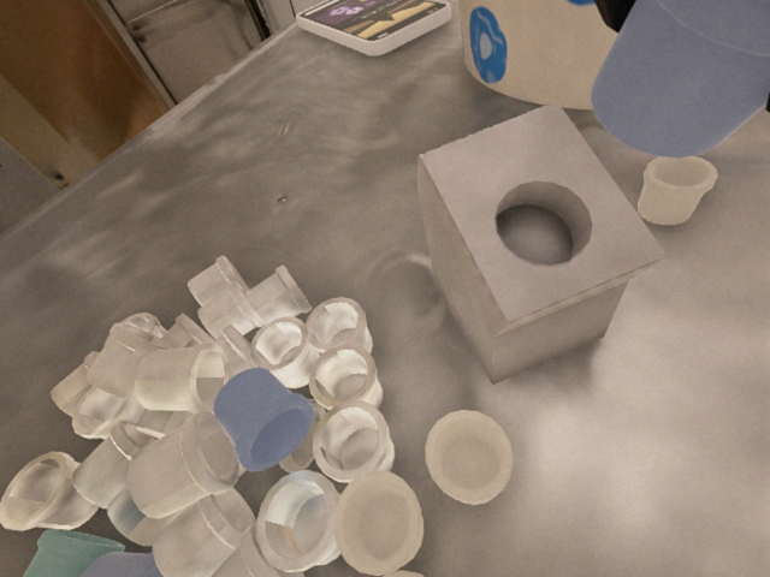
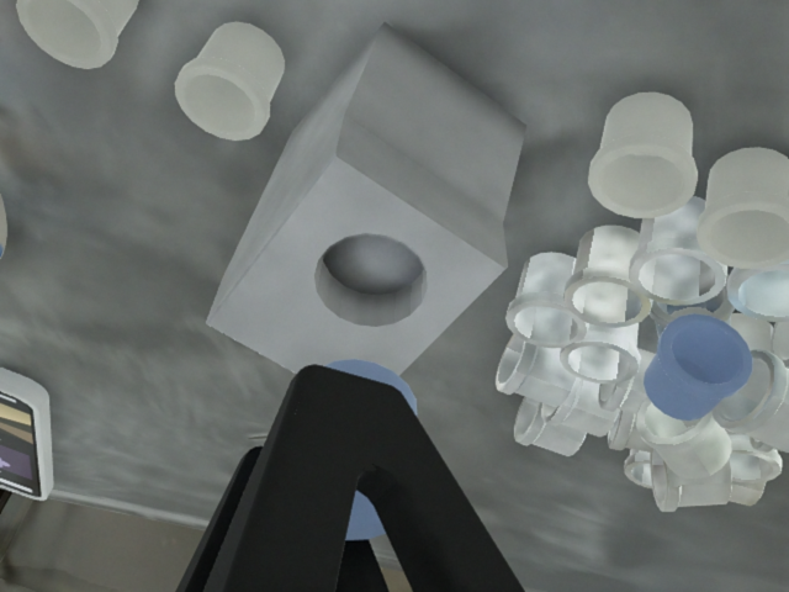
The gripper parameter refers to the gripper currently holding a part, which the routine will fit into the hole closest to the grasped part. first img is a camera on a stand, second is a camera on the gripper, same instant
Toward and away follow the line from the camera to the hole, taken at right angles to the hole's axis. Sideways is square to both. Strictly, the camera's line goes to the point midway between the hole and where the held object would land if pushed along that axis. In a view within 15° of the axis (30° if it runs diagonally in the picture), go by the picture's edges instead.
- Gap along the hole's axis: 35.4 mm
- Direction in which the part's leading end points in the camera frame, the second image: [0.15, -0.57, 0.81]
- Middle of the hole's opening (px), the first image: (542, 221)
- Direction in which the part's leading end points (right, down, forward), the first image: [0.01, 0.38, 0.92]
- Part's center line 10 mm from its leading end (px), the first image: (721, 27)
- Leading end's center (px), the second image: (360, 402)
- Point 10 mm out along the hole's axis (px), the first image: (559, 197)
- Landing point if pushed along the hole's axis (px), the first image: (556, 232)
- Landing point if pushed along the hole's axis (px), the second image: (375, 266)
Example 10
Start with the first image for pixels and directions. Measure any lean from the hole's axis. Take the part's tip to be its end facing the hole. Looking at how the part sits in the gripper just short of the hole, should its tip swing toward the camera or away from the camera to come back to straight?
Its tip should swing 6.4° away from the camera.
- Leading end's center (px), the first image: (656, 108)
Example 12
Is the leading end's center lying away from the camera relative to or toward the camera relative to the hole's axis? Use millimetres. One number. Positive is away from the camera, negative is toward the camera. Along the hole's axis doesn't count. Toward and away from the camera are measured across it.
-0.6
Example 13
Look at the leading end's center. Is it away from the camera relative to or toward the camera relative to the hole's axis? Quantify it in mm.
Toward, 0.6 mm
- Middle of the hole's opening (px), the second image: (370, 281)
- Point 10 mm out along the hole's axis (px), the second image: (366, 315)
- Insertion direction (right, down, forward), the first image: [0.08, 0.30, 0.95]
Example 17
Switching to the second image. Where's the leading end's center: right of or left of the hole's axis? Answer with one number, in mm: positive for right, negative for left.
0.6
